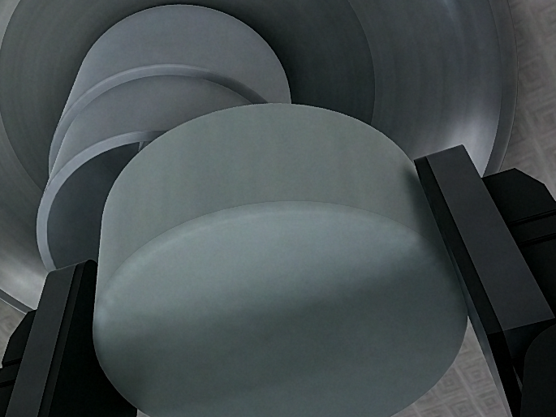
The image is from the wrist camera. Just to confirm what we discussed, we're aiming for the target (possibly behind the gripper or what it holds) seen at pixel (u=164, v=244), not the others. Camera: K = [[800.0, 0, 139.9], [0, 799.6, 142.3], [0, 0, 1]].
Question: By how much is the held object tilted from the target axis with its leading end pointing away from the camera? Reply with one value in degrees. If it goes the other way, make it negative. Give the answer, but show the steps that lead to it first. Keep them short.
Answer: If it were straight, the held object would be seen about 37° from end-on
It's seen about 45° from end-on
Its tail end leans 45 - 37 = 8° farther from the camera, so its leading end points closer to the camera
So: -8
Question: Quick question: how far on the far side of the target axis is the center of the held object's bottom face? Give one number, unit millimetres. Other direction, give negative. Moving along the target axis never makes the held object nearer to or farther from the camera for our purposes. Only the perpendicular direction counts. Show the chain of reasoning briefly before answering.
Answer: Leading end at (262, 233), target at (164, 244)
Gap along the axis ≈ 5.2 mm
Pushed straight on, it lands at (261, 214)
Its miss has a component of 34.3 px closer to the camera
Scale that way ≈ 4.78 px/mm
Offset = 34.3 / 4.78 = 7.2 mm
So: -7.2
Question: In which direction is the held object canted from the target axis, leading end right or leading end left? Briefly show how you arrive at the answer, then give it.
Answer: Leading end at (262, 233)
20 mm back along its center line: (275, 333)
If it were straight, that would be at (266, 319)
The difference has a component of 10.8 px right
At about 7.23 px/mm, that's 10.8 / 7.23 = 1.5 mm
Its tail end leans asin(1.5 / 20) = 4° that way, so its leading end points left
So: Left
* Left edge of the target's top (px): (35, 237)
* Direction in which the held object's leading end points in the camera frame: [0.02, -0.62, 0.79]
